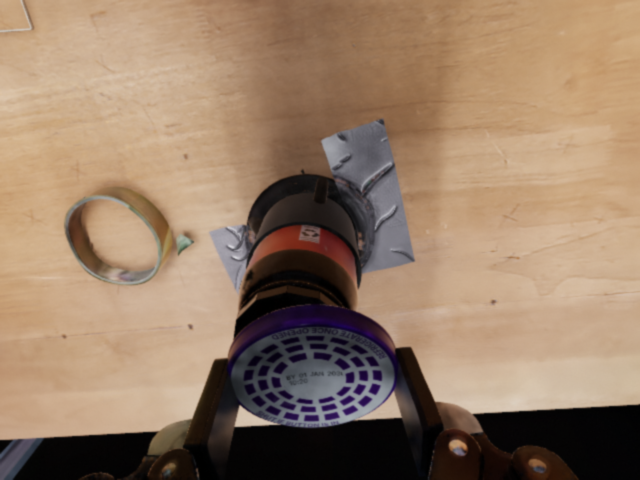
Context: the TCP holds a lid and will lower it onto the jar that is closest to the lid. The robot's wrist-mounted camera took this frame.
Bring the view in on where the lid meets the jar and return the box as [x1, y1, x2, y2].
[150, 140, 490, 480]
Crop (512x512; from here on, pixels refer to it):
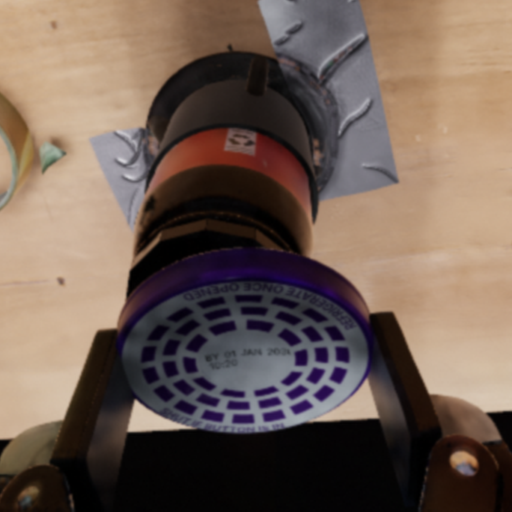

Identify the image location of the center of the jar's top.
(213, 305)

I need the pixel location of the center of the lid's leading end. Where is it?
(245, 337)

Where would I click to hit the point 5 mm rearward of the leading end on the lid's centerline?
(245, 354)

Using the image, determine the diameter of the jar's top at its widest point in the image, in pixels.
179 px

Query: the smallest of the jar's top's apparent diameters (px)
138 px

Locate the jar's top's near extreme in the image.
(220, 230)

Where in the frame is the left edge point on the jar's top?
(123, 296)

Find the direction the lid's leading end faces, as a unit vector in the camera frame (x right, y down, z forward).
[-0.03, -0.56, 0.83]

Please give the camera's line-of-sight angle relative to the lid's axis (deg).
54°

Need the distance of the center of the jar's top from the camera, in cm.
18.2 cm

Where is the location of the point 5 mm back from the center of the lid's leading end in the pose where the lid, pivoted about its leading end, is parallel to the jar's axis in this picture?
(244, 352)

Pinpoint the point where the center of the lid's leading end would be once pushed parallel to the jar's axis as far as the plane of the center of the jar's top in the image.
(250, 265)

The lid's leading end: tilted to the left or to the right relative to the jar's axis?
left

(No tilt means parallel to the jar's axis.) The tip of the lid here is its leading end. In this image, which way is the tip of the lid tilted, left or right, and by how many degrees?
Left, 5 degrees

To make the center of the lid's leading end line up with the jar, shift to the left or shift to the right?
left

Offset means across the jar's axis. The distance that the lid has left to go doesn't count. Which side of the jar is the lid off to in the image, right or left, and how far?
Right, 10.5 mm

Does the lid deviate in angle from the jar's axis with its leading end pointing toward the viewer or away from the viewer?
toward

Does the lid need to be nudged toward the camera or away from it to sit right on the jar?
Away from it

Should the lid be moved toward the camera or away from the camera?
away from the camera
